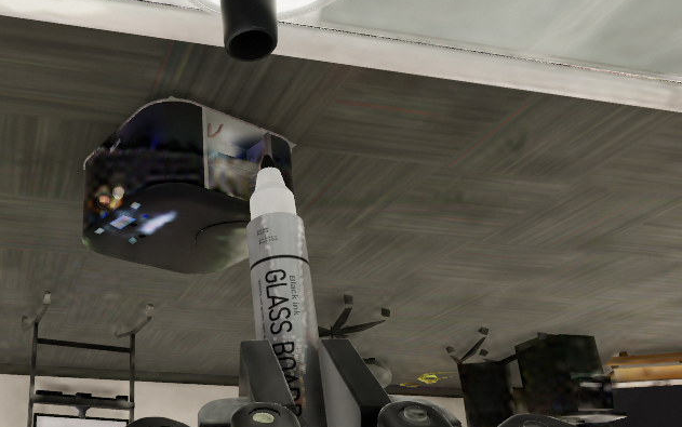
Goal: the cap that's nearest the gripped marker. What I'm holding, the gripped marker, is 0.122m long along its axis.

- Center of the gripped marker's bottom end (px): [266, 155]
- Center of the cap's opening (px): [251, 45]
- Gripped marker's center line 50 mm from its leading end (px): [284, 312]
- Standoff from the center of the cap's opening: 34.6 mm
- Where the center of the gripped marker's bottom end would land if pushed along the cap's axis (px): [259, 59]
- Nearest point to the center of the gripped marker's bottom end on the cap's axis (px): [257, 143]
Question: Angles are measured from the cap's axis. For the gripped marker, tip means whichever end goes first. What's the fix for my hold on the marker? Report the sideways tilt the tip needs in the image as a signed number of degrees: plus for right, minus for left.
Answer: 2°
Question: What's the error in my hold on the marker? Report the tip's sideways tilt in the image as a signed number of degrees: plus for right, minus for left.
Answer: -2°
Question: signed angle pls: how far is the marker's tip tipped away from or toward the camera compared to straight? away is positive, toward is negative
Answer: +5°
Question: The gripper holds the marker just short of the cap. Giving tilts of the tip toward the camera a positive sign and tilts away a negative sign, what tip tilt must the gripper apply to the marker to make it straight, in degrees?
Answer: +5°
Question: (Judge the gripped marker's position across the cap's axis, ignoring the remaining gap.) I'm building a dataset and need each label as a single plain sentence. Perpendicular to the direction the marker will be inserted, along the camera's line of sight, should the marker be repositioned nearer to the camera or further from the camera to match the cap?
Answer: It should be repositioned nearer to the camera.
